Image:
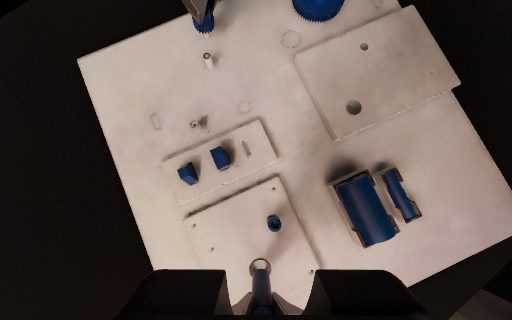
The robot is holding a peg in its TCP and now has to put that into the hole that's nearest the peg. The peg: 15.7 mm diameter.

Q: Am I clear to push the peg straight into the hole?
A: No. Shift the peg 2 mm to the far side. Then push it straight in.
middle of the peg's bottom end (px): [260, 277]
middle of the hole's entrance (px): [260, 269]
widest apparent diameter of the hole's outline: 20 px
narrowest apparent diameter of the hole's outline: 18 px
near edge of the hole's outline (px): [259, 259]
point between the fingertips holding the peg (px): [260, 297]
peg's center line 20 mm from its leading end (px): [261, 290]
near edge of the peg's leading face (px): [260, 268]
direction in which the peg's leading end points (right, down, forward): [0.01, 0.11, 0.99]
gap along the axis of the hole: 19 mm
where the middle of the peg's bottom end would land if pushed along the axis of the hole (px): [260, 267]
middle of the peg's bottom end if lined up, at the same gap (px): [260, 279]
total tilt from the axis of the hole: 0.5°
